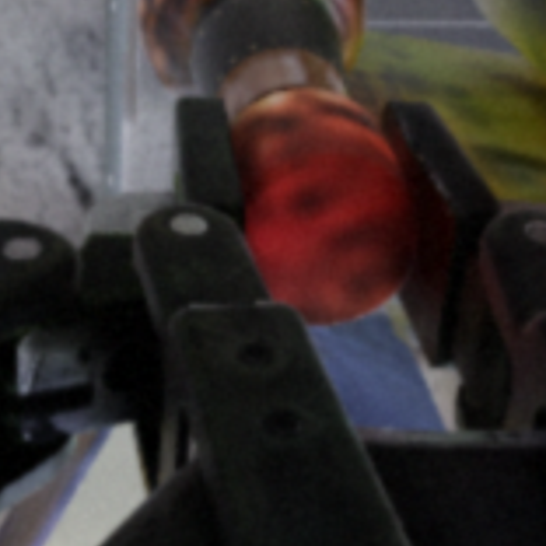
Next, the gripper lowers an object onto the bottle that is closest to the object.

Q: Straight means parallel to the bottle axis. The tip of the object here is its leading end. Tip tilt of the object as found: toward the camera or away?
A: As found, the tip is tilted 4° toward the camera.

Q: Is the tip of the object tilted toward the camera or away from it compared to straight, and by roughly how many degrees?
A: Toward the camera, 4°
